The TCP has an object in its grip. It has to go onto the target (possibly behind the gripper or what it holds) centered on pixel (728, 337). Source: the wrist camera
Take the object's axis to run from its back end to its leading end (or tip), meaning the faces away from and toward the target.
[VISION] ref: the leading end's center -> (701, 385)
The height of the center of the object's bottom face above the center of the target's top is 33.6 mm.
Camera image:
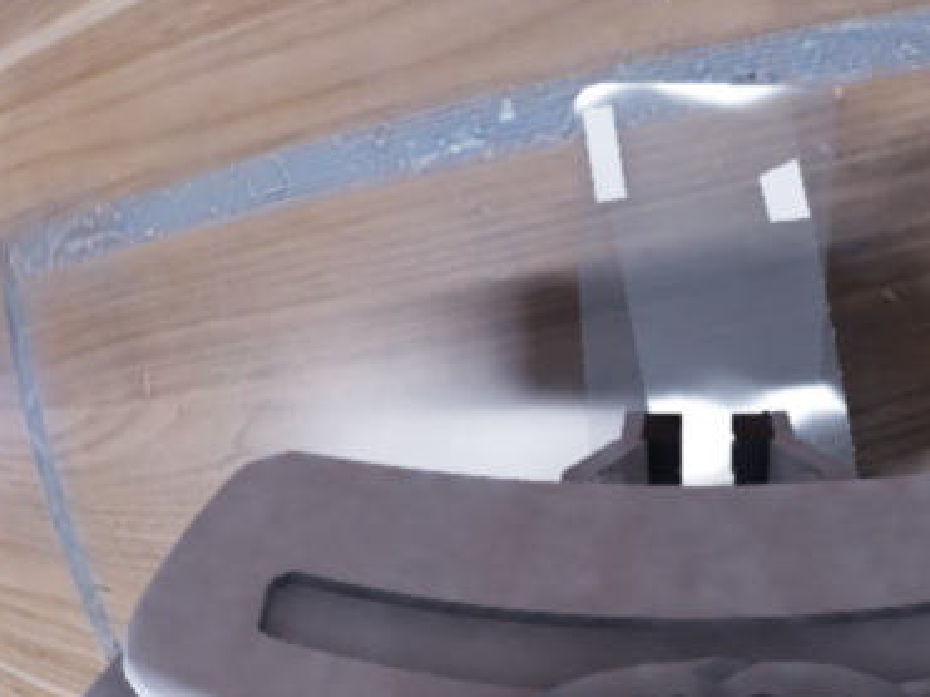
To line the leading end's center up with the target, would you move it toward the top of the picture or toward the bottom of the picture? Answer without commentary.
up
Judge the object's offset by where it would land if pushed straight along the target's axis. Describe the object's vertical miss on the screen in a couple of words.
Too far down
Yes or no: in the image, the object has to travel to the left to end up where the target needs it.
No
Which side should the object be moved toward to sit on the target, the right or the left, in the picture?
right
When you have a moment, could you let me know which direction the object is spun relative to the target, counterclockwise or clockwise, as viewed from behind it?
Clockwise
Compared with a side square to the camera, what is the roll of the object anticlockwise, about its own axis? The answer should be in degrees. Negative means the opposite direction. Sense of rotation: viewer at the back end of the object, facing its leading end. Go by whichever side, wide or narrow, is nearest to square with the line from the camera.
-1
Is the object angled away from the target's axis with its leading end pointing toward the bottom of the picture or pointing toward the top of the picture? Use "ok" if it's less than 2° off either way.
up
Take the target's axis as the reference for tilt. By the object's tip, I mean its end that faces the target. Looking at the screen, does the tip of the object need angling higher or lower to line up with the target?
Lower
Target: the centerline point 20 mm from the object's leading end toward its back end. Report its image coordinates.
(702, 427)
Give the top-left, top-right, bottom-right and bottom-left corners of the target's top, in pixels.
(581, 110), (785, 73), (868, 537), (674, 574)
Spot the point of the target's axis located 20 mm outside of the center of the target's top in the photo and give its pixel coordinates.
(731, 348)
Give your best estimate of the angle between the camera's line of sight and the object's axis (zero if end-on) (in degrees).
29
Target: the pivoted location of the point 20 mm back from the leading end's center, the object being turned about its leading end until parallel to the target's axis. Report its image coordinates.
(701, 405)
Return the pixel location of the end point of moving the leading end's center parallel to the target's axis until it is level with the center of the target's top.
(702, 361)
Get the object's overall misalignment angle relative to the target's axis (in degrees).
16
